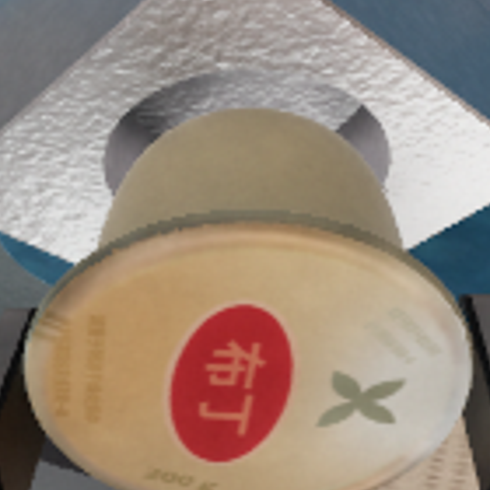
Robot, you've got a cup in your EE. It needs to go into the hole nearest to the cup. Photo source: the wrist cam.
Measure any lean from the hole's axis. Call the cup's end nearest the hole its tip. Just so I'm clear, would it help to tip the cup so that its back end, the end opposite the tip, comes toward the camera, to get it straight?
No
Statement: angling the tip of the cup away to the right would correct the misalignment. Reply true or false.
false
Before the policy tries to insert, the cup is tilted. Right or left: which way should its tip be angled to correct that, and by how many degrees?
Left, 2 degrees
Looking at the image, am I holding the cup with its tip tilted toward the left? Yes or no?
No
